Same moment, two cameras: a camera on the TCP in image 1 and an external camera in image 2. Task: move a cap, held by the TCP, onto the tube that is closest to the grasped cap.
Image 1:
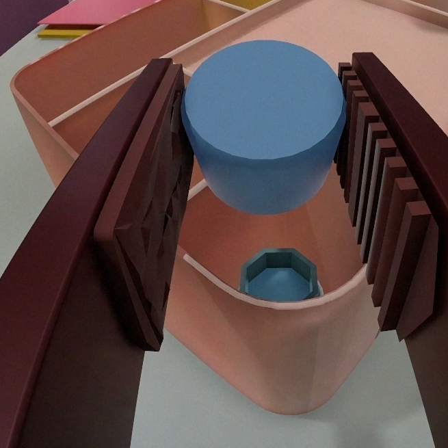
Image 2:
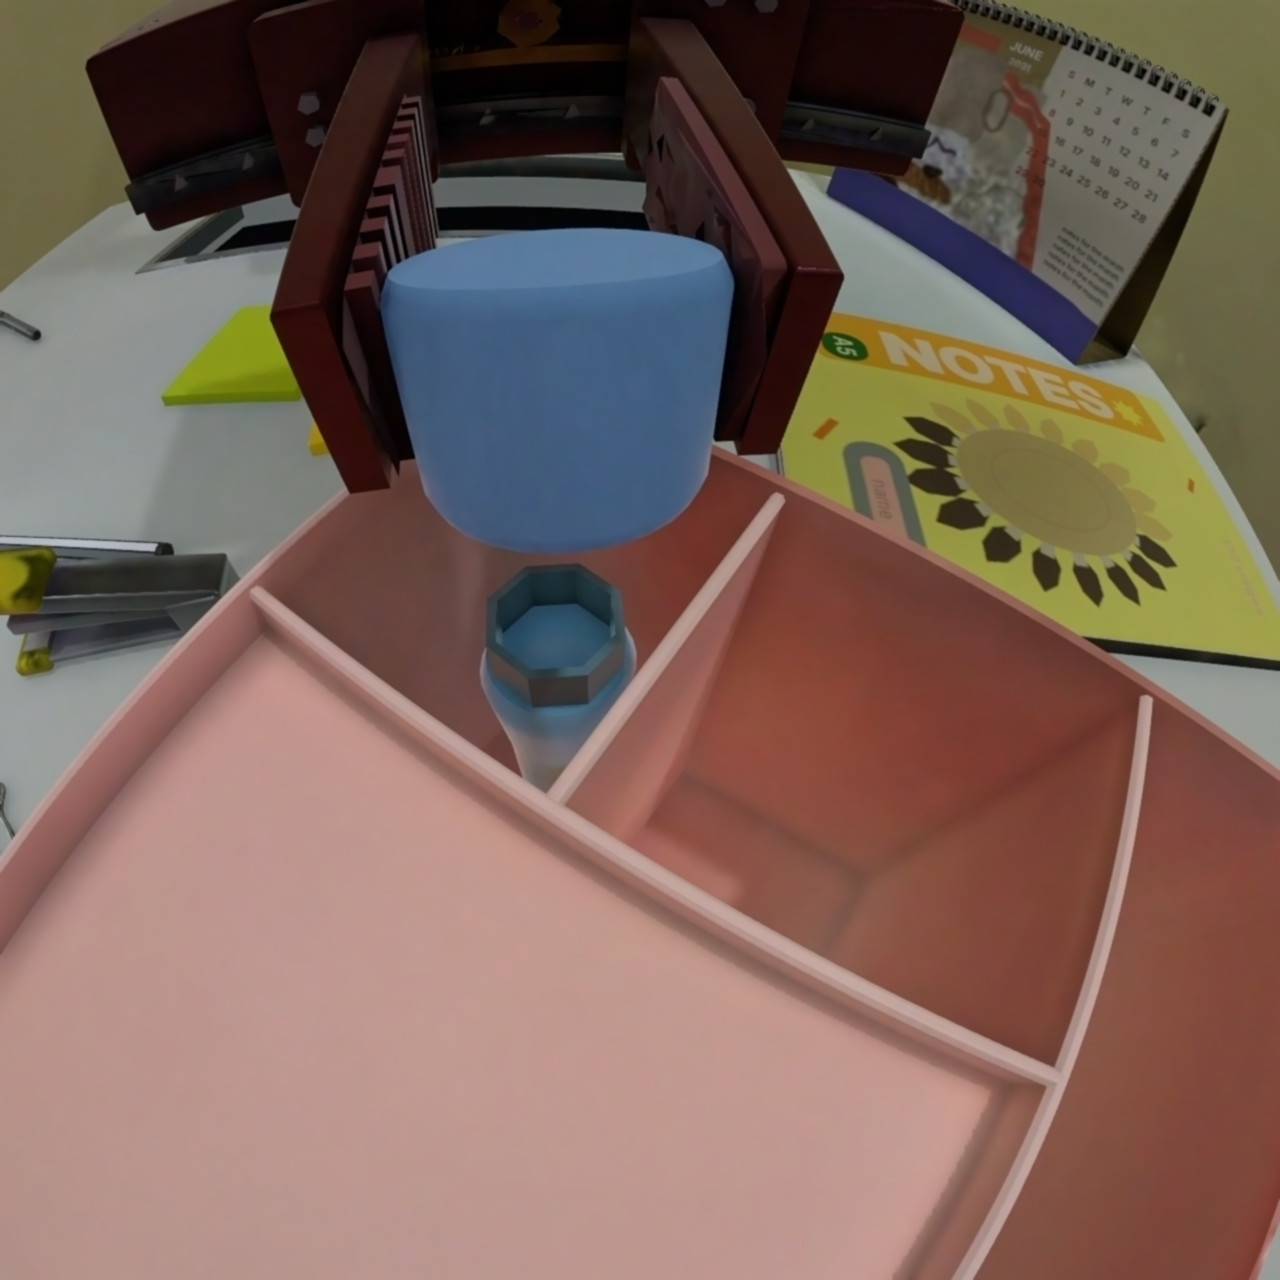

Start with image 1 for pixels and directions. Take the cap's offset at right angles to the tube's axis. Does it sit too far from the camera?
Yes.
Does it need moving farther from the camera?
No.
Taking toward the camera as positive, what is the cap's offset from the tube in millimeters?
-8.2 mm
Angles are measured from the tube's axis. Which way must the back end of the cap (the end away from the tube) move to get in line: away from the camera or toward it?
Away from the camera
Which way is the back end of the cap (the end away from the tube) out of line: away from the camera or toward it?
Toward it
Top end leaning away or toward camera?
toward
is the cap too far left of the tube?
yes
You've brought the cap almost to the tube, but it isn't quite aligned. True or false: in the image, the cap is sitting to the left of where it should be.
True
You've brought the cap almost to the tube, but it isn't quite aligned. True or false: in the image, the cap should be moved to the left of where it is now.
False
